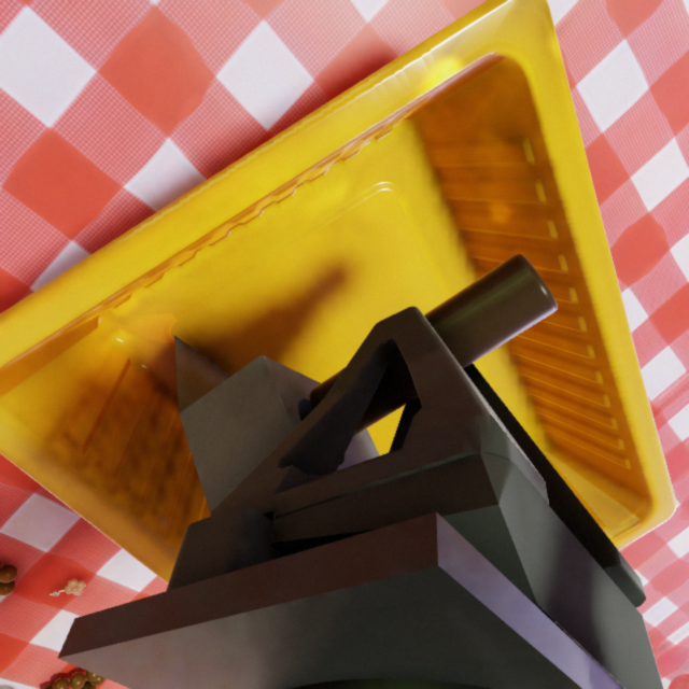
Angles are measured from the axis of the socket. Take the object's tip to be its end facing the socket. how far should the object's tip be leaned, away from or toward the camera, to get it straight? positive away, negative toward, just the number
-2°
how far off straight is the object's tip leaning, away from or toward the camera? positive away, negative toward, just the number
+2°
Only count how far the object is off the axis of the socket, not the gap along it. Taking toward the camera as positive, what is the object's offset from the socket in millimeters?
-2.1 mm
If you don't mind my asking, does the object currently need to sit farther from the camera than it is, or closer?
closer
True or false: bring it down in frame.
True
